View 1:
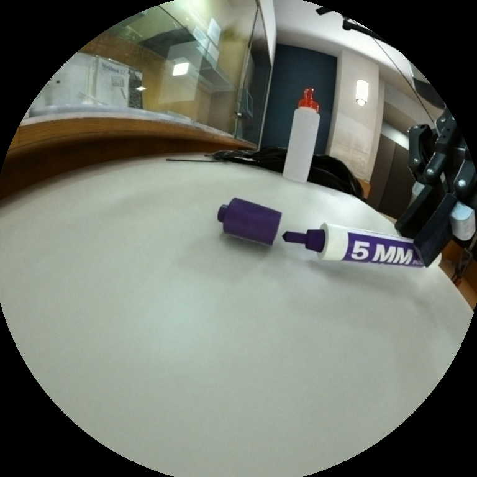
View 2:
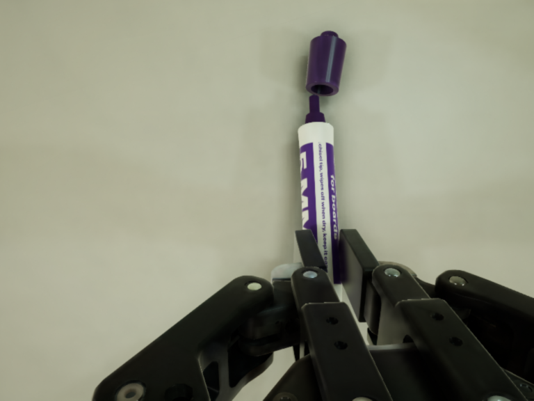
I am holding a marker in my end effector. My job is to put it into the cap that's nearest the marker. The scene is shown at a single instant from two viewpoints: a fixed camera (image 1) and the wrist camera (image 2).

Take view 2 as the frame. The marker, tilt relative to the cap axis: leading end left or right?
Left
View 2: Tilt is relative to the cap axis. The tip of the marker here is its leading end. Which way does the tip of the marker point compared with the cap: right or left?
Left
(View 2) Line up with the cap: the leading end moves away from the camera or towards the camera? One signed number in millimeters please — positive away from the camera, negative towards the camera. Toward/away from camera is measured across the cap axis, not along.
-0.3
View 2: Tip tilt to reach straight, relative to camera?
6° toward the camera.
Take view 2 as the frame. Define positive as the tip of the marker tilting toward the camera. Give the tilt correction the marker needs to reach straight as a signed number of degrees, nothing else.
6
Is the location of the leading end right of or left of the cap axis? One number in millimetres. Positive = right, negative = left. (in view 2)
-3.7
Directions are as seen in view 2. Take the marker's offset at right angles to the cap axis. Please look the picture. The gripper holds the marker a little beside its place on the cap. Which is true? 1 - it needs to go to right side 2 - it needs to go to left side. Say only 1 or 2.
1
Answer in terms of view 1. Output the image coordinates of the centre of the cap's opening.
(277, 229)
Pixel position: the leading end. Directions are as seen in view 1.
(281, 235)
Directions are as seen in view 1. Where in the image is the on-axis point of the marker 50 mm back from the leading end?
(374, 247)
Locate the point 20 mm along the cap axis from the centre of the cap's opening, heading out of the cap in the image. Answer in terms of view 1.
(317, 242)
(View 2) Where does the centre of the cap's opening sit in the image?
(322, 89)
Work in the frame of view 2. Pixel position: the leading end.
(313, 94)
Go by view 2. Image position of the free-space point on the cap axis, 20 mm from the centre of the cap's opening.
(316, 128)
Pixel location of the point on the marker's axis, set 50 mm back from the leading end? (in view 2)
(318, 190)
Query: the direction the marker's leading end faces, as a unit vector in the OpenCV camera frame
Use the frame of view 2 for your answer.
[-0.01, -0.97, 0.25]
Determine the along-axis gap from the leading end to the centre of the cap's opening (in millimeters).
2.6 mm
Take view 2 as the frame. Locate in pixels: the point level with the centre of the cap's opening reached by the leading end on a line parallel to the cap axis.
(314, 89)
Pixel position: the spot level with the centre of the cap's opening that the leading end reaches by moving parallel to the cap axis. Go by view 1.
(276, 234)
